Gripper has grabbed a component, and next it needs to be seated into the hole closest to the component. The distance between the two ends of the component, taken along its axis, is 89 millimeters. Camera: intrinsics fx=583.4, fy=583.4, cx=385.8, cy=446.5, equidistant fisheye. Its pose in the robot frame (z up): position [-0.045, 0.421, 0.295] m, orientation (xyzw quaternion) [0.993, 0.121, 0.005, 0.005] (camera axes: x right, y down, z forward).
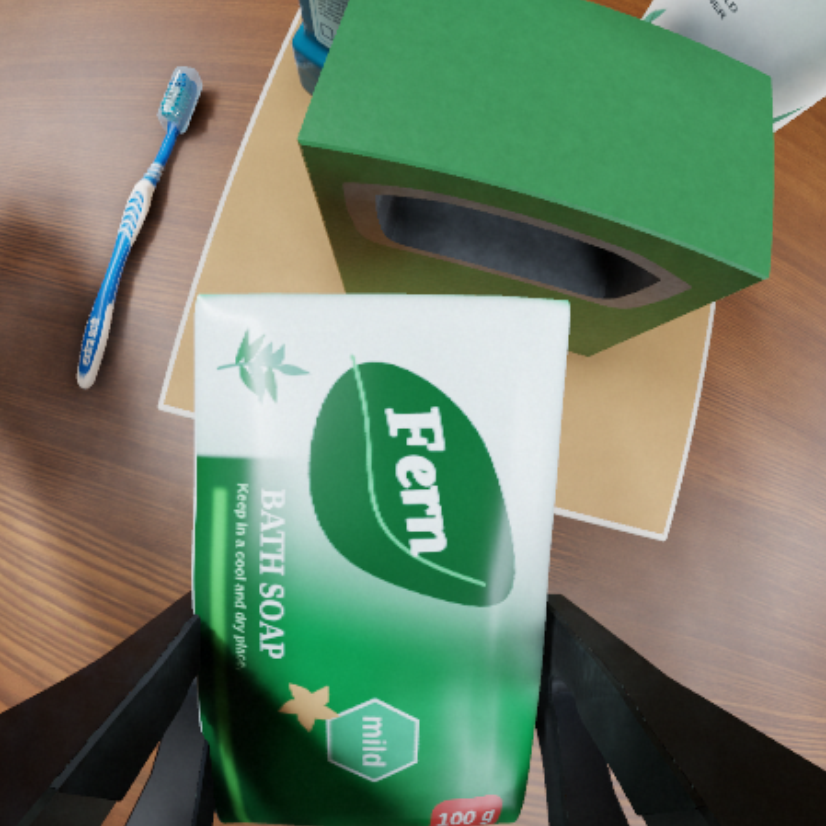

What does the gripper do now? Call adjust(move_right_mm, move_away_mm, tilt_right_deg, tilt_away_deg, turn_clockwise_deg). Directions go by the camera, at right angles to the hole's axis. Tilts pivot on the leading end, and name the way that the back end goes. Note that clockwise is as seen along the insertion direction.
adjust(20.4, 19.8, -13, -2, 0)

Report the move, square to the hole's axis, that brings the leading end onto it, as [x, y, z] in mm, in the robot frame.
[21.5, 0.0, -18.6]

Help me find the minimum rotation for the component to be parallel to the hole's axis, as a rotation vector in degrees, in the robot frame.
[-1, 0, -13]

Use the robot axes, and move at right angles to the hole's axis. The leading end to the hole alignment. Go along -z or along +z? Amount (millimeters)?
18.6 mm -z

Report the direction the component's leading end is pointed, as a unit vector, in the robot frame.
[-0.22, 0.97, 0.02]
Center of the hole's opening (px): [514, 250]
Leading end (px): [384, 300]
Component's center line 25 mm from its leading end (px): [381, 457]
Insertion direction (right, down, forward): [0.24, -0.97, -0.01]
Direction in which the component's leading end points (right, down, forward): [0.02, -1.00, -0.03]
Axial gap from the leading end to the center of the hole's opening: 21.2 mm
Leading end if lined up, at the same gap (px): [492, 351]
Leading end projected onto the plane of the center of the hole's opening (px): [415, 184]
